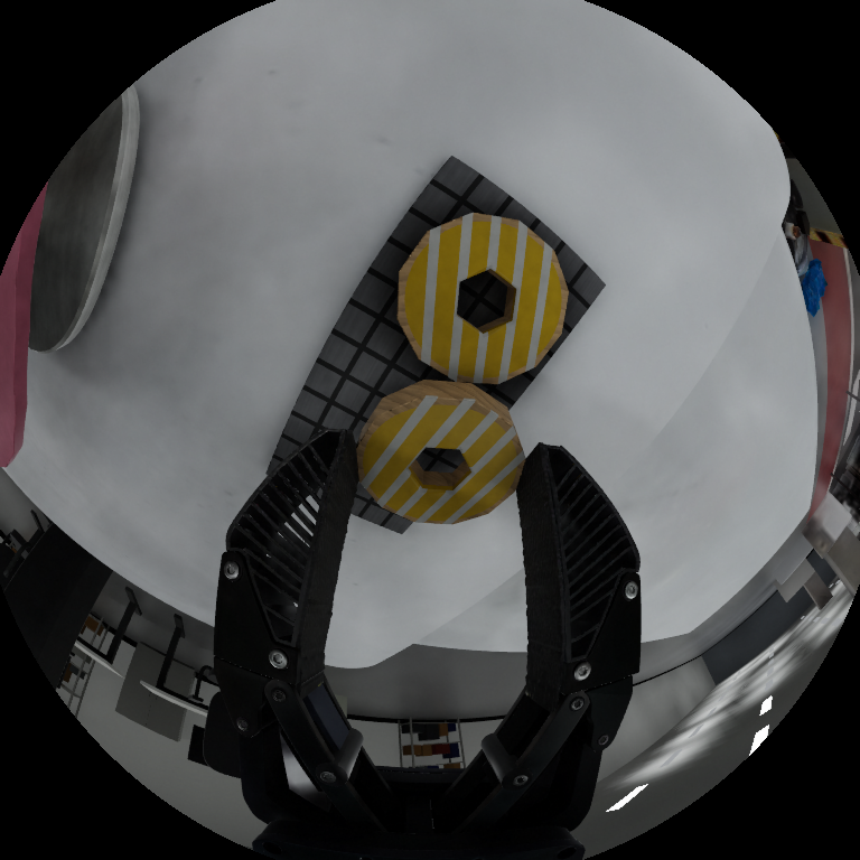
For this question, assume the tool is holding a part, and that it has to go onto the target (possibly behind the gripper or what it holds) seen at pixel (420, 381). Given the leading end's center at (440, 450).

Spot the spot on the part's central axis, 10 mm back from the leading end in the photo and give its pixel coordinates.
(440, 470)
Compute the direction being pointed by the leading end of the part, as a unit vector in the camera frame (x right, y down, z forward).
[0.03, -0.57, 0.82]
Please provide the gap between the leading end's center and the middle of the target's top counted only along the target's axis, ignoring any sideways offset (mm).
14.7 mm
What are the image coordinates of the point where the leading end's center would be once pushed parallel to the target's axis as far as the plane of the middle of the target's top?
(436, 430)
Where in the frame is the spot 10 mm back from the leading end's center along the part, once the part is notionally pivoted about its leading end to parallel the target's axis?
(443, 468)
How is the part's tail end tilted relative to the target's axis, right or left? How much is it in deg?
left, 6.8°
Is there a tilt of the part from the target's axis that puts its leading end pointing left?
no
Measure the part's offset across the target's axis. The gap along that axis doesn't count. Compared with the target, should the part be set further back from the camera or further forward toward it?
Further forward
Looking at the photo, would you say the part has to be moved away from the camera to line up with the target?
No
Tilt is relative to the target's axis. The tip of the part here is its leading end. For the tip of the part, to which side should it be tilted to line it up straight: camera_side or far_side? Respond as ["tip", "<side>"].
["tip", "far_side"]
